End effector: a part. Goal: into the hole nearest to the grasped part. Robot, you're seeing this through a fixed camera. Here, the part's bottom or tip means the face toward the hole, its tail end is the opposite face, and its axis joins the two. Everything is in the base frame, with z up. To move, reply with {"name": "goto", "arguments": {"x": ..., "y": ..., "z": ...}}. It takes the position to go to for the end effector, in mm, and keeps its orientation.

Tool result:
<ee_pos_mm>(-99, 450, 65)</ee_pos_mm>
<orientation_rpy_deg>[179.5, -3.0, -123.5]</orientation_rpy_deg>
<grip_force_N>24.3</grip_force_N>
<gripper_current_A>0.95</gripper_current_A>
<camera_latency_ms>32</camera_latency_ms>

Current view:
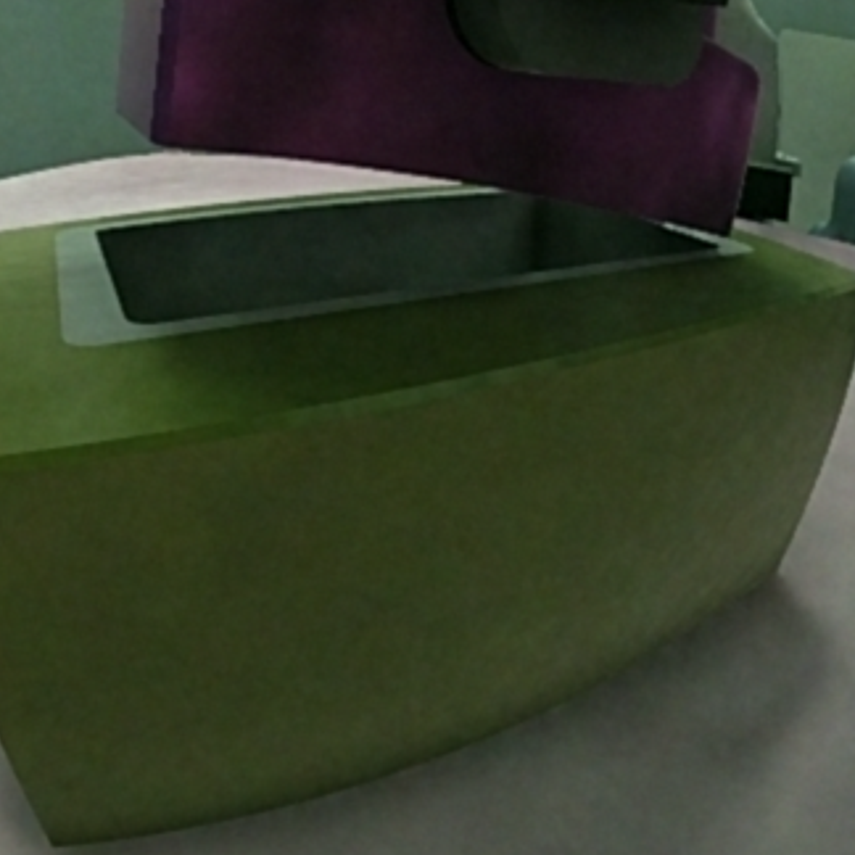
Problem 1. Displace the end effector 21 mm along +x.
{"name": "goto", "arguments": {"x": -78, "y": 450, "z": 65}}
